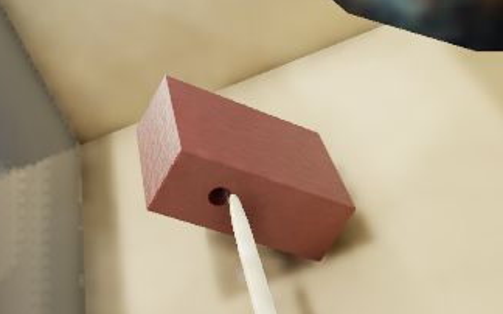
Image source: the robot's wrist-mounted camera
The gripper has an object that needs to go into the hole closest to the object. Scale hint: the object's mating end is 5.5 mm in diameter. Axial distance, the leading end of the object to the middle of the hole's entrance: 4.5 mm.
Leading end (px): [232, 196]
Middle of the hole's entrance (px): [219, 196]
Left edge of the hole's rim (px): [208, 199]
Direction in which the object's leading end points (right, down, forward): [-0.22, -0.48, 0.85]
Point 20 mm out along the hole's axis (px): [229, 233]
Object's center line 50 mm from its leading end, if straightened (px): [262, 299]
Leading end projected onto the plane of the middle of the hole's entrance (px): [230, 188]

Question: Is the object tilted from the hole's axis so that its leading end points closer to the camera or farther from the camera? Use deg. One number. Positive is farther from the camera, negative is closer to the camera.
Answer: 0

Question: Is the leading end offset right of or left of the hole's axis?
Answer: Right
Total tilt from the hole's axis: 0 deg
